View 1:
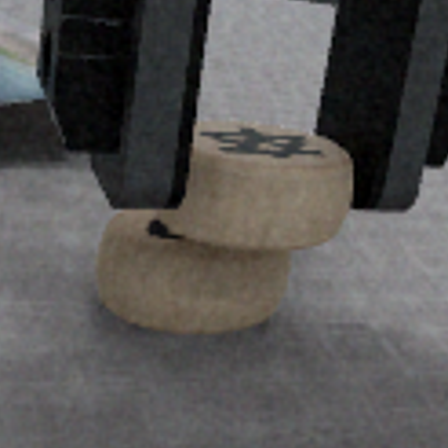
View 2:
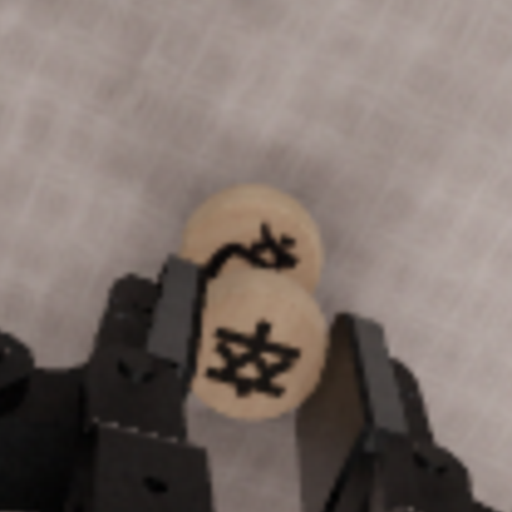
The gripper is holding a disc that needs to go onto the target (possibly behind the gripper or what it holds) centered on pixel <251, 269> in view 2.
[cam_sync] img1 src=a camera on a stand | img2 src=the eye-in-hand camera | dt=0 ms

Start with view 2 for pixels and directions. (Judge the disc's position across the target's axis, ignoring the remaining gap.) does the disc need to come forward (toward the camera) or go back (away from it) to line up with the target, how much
forward, 9.2 mm
